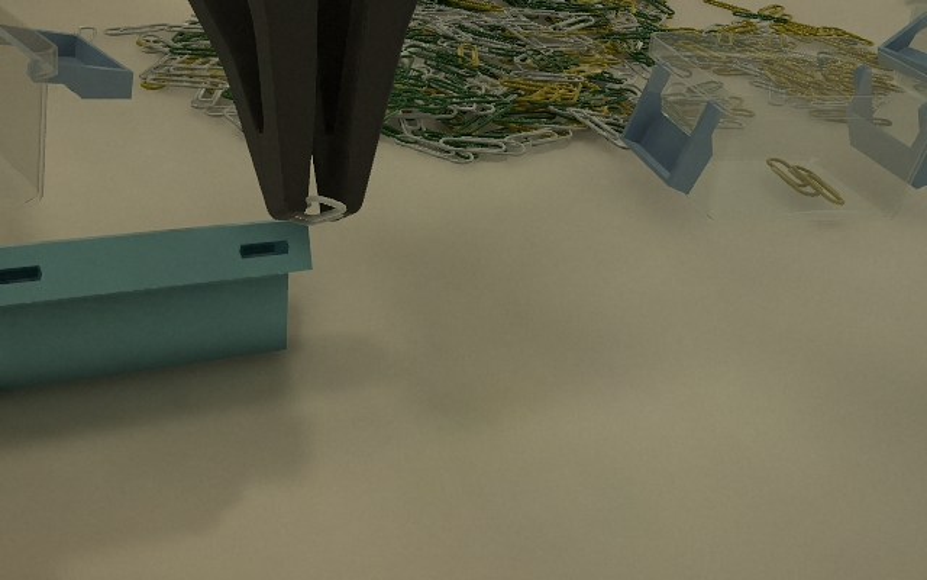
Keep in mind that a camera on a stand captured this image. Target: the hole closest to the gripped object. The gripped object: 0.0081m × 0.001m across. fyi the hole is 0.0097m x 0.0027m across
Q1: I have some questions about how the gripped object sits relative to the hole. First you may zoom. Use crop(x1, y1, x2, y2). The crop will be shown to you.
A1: crop(210, 140, 360, 290)
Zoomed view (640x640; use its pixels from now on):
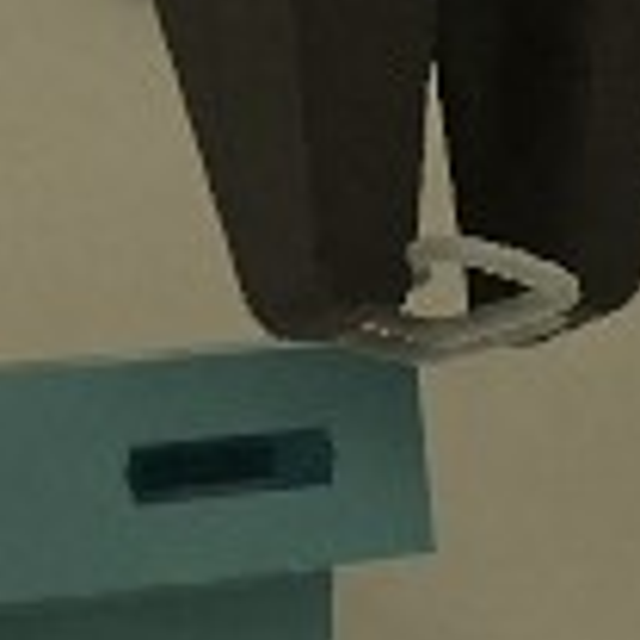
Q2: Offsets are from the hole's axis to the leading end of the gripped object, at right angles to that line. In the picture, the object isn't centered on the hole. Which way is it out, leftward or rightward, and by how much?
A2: Rightward, 4.9 mm
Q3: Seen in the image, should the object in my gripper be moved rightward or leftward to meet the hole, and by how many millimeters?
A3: Leftward, 4.9 mm
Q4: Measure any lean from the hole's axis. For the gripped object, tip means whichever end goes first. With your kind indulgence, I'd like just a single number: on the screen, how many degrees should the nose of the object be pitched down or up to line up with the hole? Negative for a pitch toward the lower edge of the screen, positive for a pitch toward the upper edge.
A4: +5°
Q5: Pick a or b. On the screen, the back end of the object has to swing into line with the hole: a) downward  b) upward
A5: a
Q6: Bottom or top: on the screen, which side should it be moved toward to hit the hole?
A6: bottom
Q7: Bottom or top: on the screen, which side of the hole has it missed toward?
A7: top
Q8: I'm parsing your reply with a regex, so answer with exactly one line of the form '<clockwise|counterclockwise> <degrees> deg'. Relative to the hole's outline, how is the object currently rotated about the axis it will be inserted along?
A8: clockwise 24 deg
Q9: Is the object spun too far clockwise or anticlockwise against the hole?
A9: clockwise
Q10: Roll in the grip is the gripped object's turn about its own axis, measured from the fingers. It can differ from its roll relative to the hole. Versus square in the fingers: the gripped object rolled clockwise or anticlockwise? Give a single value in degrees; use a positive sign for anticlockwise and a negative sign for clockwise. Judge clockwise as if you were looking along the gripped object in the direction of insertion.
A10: -18
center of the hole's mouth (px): x=231, y=466
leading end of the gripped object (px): x=342, y=334
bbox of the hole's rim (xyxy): [124, 427, 335, 505]
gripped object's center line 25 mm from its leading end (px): x=505, y=279
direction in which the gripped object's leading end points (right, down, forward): [-0.41, 0.03, 0.91]
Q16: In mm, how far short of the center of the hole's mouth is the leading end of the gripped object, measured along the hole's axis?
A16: Can't tell exactly from nearly end-on: roughly 0 to 6 mm. A side view would settle it.
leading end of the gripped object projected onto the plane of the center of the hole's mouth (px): x=335, y=334
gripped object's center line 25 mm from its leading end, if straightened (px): x=509, y=334
